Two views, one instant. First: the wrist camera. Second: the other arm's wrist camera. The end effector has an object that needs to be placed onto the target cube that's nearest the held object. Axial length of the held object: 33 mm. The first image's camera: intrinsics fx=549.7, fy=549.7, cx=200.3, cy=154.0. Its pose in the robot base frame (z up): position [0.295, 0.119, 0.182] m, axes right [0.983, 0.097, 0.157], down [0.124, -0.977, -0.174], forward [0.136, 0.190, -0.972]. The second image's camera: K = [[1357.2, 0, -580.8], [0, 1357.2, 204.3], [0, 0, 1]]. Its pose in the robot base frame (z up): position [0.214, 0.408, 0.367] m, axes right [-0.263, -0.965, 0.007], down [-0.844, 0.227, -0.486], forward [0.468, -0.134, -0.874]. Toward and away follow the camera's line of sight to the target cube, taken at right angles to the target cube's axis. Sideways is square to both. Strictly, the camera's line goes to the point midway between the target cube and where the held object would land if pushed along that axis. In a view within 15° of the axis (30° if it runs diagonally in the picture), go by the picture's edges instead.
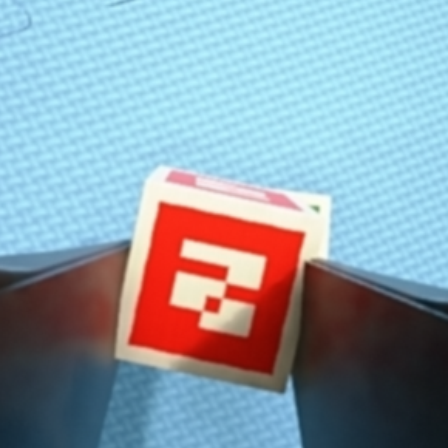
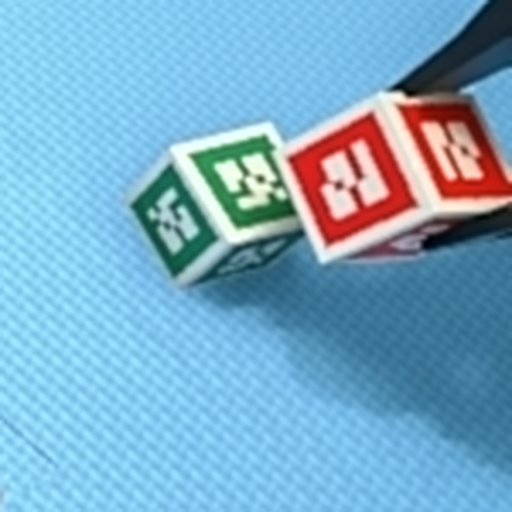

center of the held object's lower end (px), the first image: (212, 247)
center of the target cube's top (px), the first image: (272, 247)
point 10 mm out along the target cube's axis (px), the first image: (282, 247)
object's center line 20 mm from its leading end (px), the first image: (214, 269)
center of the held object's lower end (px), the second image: (340, 205)
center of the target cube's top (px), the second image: (251, 181)
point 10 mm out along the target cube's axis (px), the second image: (270, 163)
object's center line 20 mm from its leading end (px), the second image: (408, 173)
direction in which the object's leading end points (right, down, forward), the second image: [-0.28, 0.41, 0.87]
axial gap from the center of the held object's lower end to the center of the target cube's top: 20.0 mm
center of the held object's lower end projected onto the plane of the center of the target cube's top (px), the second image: (298, 240)
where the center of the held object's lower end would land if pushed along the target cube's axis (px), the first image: (199, 248)

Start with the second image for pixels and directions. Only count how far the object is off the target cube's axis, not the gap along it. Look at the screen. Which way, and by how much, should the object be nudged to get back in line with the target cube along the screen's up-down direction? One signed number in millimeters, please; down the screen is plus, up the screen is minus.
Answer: -19.7 mm

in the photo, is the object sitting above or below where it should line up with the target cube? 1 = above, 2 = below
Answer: 2

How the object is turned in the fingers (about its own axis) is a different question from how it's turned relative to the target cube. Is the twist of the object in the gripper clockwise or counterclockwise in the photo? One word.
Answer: clockwise

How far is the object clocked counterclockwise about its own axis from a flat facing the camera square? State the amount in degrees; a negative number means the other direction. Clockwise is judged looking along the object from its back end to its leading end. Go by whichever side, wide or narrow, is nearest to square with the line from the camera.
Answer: -16.5

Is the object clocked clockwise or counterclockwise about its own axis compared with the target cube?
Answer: clockwise

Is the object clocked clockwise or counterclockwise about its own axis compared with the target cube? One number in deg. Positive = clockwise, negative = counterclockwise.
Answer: 5.7

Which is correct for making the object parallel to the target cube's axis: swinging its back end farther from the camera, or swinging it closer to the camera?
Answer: closer

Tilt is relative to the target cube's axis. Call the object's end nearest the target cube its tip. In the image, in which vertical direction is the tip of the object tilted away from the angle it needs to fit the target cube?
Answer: Up

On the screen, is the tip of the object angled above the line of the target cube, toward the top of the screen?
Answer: Yes
